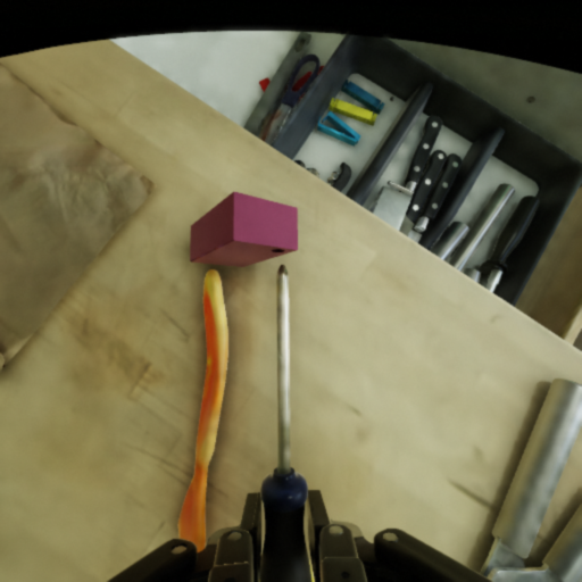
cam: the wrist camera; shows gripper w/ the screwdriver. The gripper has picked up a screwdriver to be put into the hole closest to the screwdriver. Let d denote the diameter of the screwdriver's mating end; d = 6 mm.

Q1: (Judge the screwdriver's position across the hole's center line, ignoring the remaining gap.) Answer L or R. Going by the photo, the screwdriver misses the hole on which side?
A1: R
